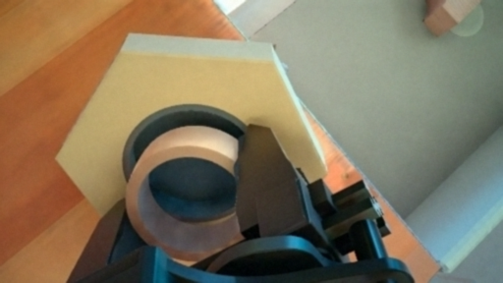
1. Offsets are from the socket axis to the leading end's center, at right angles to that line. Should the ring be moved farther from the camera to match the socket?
No
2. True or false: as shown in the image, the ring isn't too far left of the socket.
True
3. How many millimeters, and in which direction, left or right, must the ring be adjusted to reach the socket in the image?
2.1 mm, left
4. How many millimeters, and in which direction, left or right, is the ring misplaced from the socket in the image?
2.1 mm, right
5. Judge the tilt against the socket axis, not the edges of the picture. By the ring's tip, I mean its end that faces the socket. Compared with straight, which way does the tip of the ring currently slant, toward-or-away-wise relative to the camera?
Away from the camera
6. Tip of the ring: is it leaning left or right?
Right.
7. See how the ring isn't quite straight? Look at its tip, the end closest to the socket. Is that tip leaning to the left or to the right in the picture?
Right
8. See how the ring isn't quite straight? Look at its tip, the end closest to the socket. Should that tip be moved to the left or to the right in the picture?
Left
